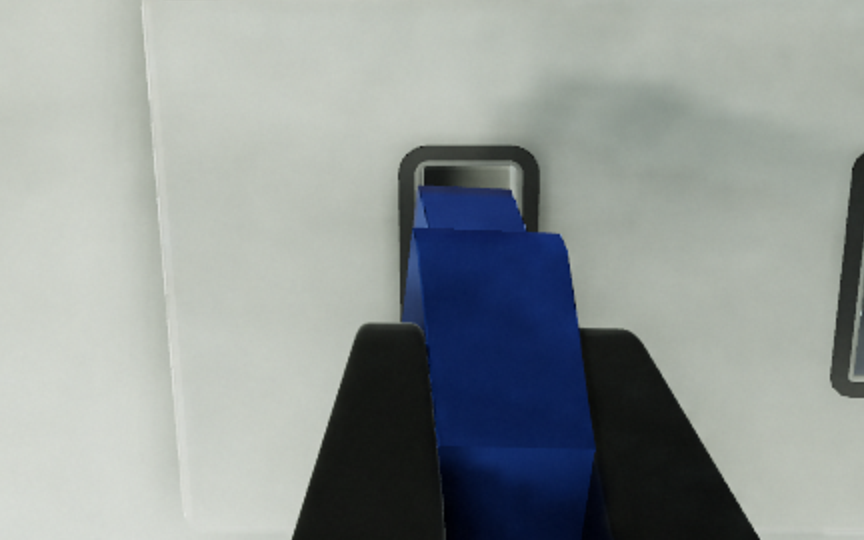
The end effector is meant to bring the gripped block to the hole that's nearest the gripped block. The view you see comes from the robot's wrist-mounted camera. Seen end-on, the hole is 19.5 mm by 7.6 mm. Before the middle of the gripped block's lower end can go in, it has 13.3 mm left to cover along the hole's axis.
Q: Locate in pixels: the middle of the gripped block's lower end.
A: (451, 300)
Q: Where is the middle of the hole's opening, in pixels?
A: (468, 277)
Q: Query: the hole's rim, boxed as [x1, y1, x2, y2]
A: [421, 166, 517, 381]
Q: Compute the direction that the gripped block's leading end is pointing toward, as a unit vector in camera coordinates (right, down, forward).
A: [-0.11, -0.42, 0.90]
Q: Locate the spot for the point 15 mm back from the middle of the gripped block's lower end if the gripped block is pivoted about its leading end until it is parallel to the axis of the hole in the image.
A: (452, 409)
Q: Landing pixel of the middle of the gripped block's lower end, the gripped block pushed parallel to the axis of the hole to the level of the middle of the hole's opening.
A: (450, 223)
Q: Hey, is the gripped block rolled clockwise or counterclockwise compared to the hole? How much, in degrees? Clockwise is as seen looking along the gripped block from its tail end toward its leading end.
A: 6 deg clockwise
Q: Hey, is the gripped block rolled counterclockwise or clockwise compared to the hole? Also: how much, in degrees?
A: 6 deg clockwise
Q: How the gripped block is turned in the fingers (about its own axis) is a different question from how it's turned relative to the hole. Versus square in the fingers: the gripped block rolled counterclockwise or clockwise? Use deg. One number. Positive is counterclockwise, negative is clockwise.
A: -1
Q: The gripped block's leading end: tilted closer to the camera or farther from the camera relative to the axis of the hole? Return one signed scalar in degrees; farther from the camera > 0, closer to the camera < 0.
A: -2
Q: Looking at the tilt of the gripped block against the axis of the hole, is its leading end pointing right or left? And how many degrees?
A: 7 deg left
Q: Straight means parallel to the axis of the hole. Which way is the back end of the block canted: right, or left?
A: It's canted right.
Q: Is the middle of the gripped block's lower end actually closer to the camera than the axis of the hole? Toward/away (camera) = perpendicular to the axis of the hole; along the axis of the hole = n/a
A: yes
